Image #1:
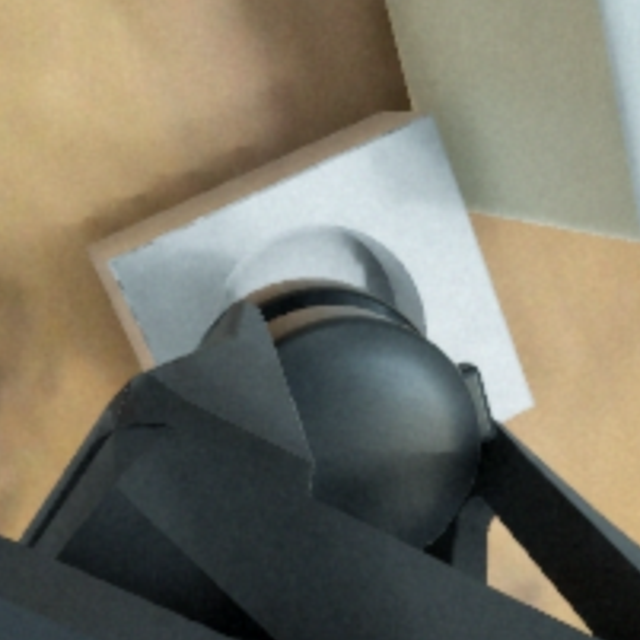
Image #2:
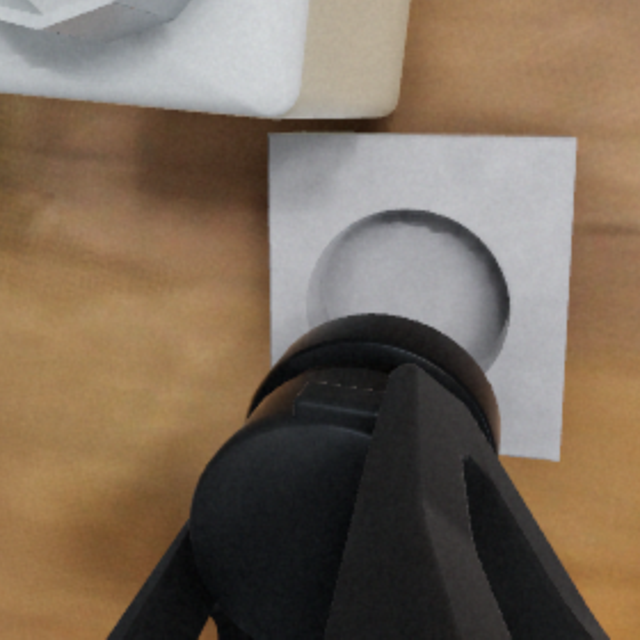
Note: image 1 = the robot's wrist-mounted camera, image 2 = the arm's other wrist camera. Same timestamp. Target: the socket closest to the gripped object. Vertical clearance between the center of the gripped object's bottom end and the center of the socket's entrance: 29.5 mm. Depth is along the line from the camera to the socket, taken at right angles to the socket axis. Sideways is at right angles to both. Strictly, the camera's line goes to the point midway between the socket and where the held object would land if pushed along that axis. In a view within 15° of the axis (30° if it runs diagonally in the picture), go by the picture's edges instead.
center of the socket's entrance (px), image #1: (321, 338)
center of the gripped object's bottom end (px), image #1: (307, 399)
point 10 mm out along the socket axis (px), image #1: (338, 347)
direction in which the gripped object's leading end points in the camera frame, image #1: [-0.22, -0.30, 0.93]
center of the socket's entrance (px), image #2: (405, 309)
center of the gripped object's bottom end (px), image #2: (379, 422)
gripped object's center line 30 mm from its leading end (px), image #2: (344, 530)
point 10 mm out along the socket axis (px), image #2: (397, 321)
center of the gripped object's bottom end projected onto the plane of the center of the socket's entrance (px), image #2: (403, 367)
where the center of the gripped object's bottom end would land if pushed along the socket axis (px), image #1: (261, 368)
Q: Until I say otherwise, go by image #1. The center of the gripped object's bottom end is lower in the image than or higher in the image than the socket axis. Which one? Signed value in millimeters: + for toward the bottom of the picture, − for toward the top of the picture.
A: 11.1
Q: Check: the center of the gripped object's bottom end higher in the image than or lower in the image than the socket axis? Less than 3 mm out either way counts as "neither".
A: lower
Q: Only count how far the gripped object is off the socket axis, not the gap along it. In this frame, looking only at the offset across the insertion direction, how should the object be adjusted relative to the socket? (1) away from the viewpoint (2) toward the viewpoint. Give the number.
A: 1
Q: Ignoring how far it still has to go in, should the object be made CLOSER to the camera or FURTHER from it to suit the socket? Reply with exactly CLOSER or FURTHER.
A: FURTHER
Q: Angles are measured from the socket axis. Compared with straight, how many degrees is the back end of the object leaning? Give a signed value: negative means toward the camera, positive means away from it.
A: -3°
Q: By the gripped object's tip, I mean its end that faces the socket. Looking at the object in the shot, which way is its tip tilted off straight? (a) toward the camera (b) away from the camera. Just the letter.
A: b
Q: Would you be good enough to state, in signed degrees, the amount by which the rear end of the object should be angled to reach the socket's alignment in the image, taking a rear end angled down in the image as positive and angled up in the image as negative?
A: -6°
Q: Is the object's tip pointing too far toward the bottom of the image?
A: No
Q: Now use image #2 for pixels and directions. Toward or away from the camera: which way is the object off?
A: Away from the camera
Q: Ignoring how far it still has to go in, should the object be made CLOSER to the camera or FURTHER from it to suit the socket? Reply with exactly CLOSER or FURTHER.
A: CLOSER
